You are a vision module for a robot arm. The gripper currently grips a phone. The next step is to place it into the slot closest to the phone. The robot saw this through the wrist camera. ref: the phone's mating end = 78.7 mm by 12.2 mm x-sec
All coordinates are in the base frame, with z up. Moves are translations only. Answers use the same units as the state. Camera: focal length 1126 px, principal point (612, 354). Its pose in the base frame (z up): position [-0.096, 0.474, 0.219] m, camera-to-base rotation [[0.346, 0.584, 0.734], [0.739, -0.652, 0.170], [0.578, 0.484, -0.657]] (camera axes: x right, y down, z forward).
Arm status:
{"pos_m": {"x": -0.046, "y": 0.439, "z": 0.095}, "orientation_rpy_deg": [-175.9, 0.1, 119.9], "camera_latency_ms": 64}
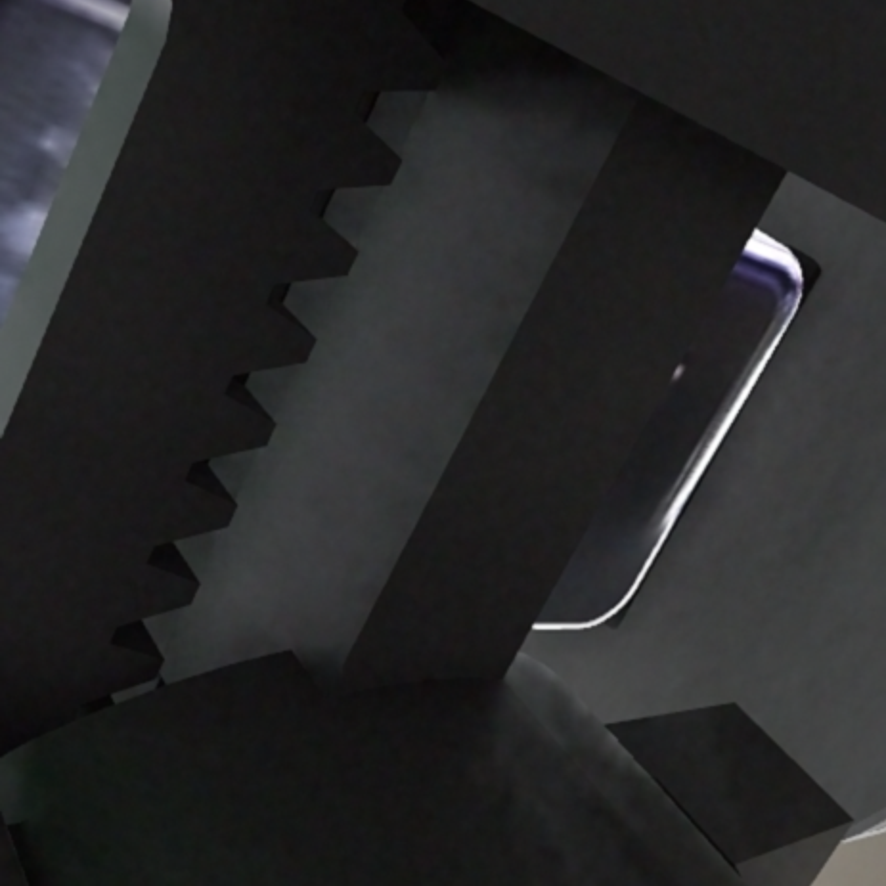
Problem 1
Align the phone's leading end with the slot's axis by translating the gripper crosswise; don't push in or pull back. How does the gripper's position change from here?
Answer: {"x": 0.000, "y": -0.001, "z": -0.002}
